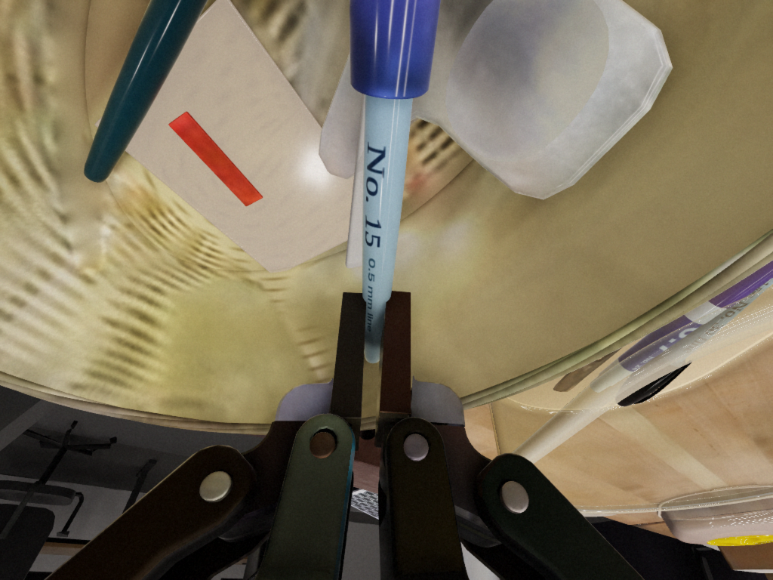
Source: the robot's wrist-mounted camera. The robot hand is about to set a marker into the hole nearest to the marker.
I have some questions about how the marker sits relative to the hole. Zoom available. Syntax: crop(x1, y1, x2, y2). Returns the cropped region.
crop(290, 300, 490, 500)
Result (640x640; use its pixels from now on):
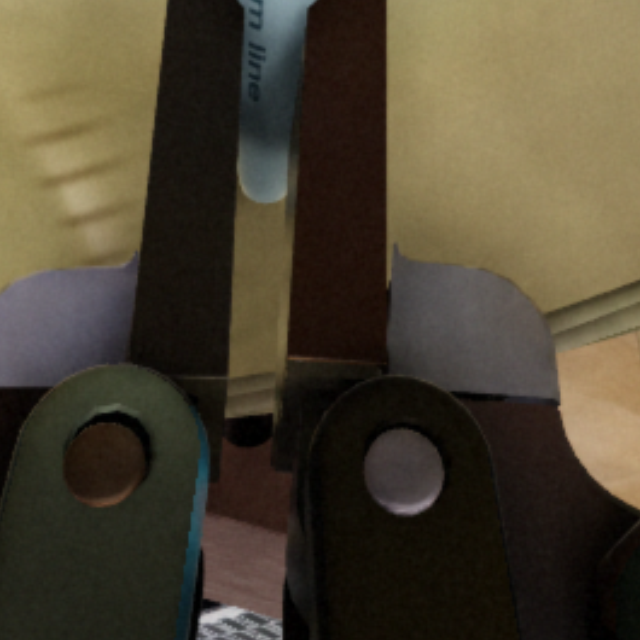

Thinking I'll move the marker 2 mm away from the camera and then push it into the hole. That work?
Yes. It's already straight, so go ahead.

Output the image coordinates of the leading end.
(265,185)

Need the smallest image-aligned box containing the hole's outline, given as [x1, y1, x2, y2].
[215, 383, 279, 447]

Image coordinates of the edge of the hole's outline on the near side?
(244,447)

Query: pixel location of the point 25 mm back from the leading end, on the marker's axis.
(275,35)

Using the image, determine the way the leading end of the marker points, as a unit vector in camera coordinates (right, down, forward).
[-0.07, 0.70, 0.71]

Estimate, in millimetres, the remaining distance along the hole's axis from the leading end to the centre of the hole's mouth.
74 mm

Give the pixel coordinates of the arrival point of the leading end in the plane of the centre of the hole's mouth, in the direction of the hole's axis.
(243,429)
